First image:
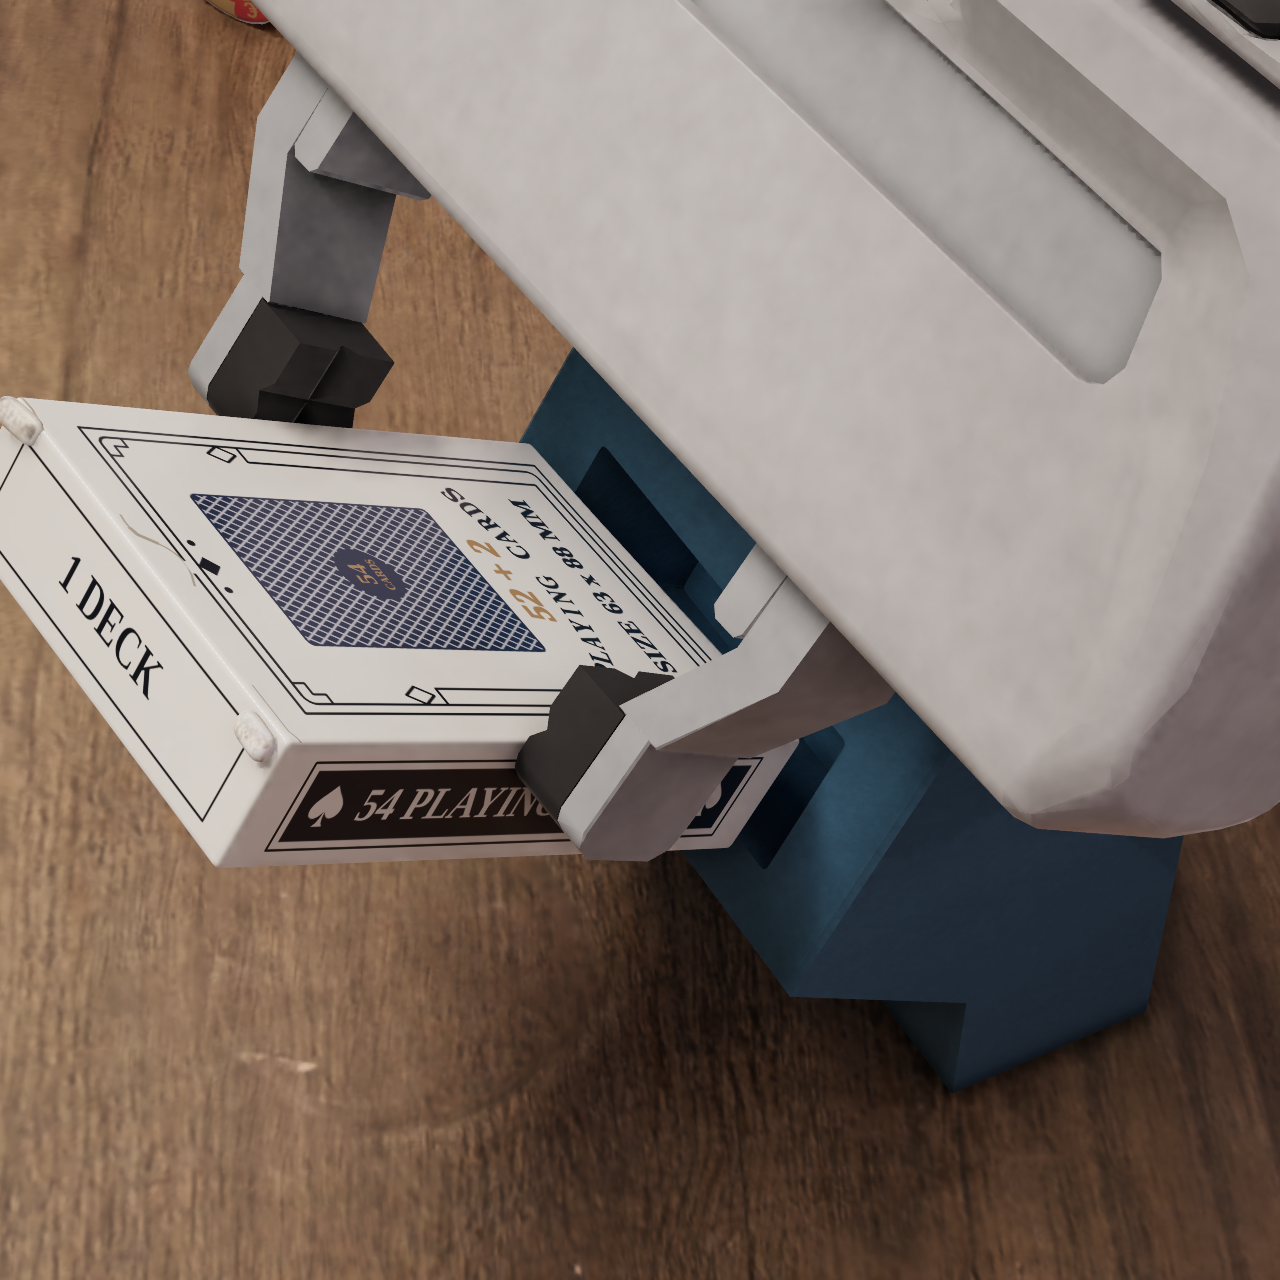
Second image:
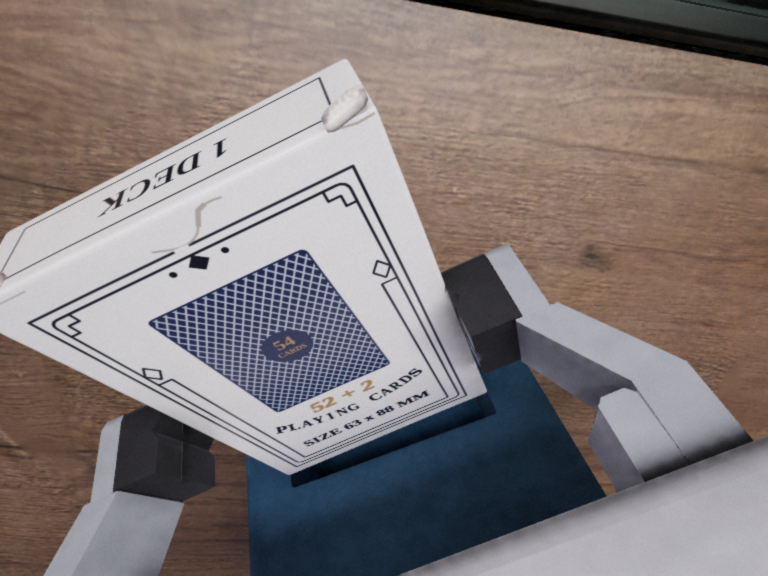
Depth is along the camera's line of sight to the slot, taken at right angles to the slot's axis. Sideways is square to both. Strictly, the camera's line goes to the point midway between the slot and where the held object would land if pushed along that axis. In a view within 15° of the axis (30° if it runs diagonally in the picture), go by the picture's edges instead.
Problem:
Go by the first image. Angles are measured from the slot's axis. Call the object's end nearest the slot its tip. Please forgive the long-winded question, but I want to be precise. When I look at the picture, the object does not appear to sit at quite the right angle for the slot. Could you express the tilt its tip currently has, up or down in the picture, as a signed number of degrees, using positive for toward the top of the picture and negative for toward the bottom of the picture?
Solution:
+4°

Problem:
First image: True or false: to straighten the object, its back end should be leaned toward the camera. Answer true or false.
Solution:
false

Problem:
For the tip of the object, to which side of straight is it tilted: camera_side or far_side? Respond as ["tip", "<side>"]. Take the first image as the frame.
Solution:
["tip", "far_side"]
